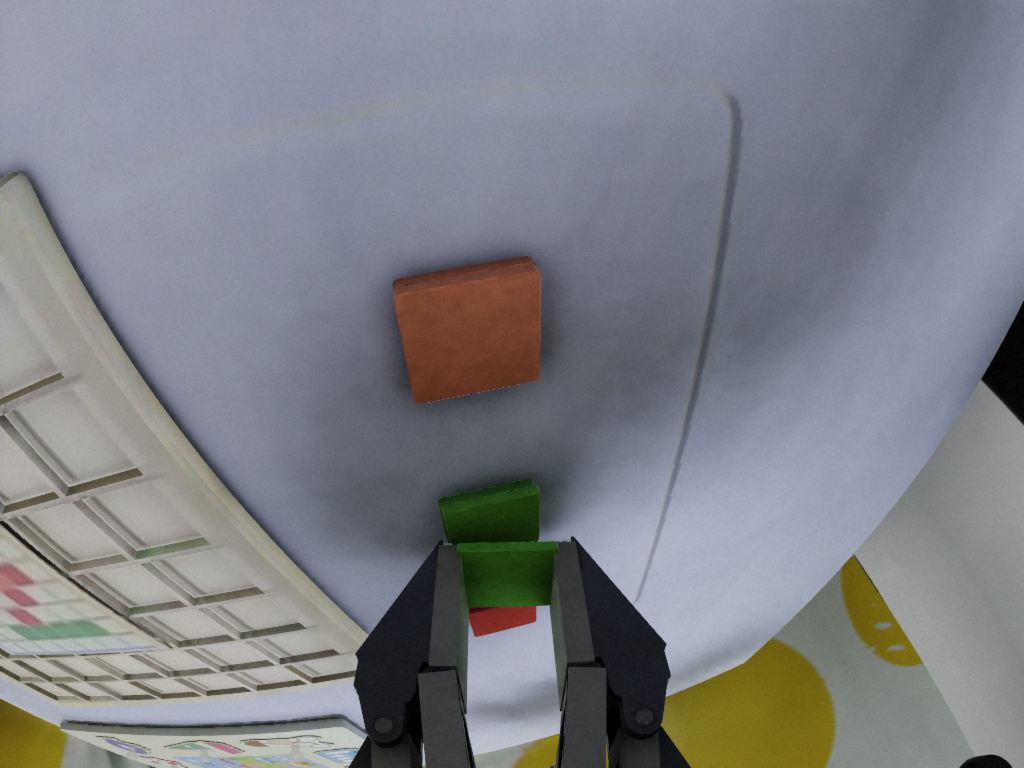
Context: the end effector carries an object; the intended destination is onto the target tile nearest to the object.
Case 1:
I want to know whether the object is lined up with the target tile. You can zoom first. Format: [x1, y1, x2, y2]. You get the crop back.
[410, 440, 590, 620]
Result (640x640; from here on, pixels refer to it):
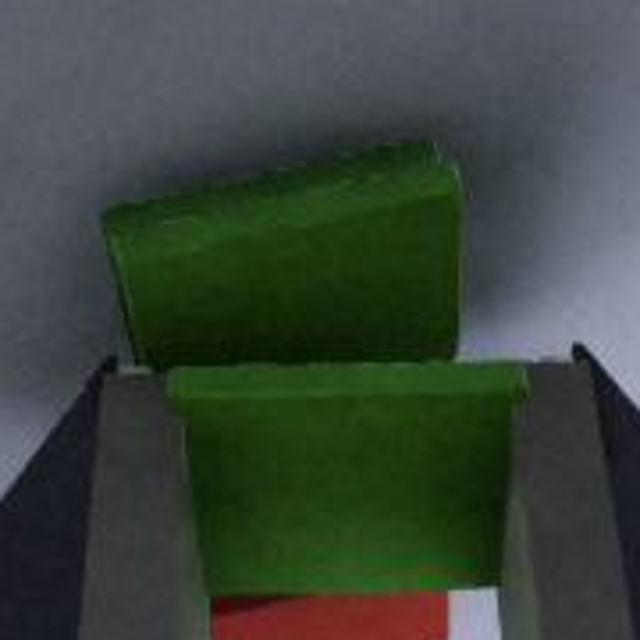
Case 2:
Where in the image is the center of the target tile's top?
[302, 319]
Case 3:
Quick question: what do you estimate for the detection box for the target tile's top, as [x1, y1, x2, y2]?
[116, 184, 467, 435]
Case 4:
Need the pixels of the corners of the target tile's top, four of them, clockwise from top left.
[116, 264], [467, 184], [460, 363], [157, 435]
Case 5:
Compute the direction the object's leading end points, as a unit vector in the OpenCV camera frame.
[-0.04, -0.52, 0.86]
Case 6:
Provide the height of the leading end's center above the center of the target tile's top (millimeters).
10.8 mm
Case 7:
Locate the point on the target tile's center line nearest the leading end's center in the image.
[338, 438]
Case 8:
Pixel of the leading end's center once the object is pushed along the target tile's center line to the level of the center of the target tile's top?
[310, 355]
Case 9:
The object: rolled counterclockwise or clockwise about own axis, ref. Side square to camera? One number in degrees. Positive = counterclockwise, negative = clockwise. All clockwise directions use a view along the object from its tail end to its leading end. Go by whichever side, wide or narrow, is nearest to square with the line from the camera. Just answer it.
-2
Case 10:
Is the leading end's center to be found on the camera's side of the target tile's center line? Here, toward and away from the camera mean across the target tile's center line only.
No
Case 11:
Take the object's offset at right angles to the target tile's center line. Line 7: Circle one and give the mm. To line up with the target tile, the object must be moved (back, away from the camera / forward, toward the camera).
Forward, toward the camera, 5.7 mm
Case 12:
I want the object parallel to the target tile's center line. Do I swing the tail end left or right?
Right
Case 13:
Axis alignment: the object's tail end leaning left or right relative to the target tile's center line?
Left
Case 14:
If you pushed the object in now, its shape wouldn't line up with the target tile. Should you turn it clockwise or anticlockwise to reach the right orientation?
Turn it anticlockwise.
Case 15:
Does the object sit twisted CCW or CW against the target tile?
It sits twisted 4° CW.
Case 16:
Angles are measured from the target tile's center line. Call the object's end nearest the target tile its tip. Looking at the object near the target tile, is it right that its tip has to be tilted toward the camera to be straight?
Yes
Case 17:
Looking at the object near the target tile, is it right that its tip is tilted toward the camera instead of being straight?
No
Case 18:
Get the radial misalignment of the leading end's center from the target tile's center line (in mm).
5.7 mm
